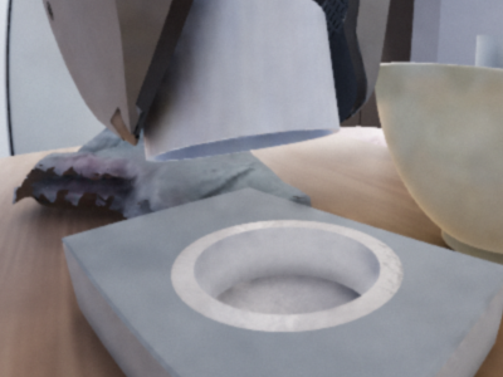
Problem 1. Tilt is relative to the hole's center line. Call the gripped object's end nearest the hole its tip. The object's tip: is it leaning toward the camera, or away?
toward
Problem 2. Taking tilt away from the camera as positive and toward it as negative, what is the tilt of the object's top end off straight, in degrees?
+14°
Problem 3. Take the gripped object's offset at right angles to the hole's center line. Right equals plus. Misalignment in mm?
-8.3 mm
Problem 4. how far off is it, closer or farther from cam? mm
closer, 3.7 mm
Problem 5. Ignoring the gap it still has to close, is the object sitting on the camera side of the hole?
Yes
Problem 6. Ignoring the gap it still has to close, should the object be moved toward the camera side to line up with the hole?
No
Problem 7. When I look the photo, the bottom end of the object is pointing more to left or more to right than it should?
right
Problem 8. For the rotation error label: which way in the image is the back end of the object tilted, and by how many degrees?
Left, 8°
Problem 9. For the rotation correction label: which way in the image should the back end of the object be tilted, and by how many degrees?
Right, 8°
